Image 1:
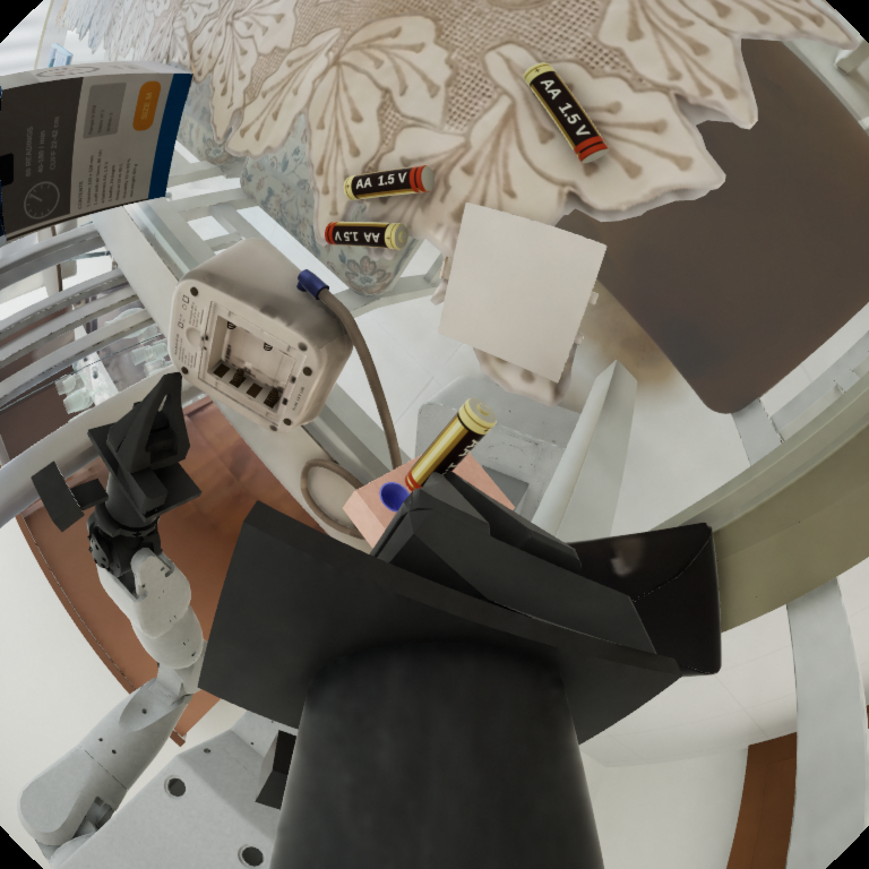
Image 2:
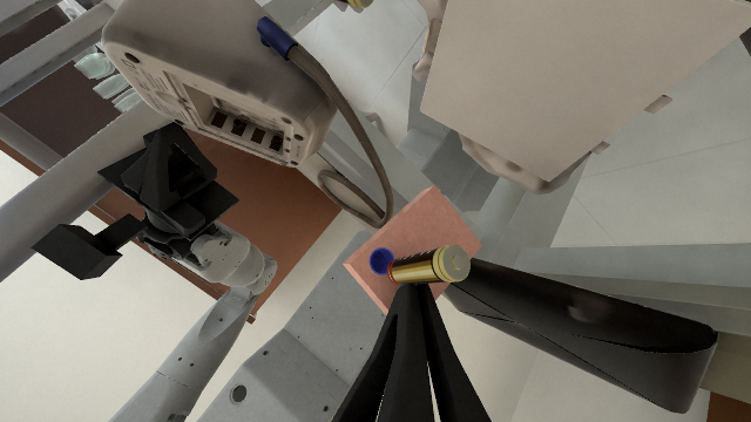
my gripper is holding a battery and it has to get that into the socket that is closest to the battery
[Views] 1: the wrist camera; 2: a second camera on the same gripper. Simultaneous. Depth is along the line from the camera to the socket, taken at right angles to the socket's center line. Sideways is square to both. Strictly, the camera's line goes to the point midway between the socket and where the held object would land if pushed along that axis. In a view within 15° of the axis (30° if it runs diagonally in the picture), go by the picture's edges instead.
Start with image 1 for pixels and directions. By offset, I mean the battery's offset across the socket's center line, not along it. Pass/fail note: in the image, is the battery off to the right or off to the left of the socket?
Off to the right
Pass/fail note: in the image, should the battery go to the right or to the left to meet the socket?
To the left
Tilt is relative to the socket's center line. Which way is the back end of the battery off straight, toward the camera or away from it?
Away from the camera, by 7°.
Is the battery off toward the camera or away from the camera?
toward the camera
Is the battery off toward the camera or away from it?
toward
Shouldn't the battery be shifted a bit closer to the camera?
No
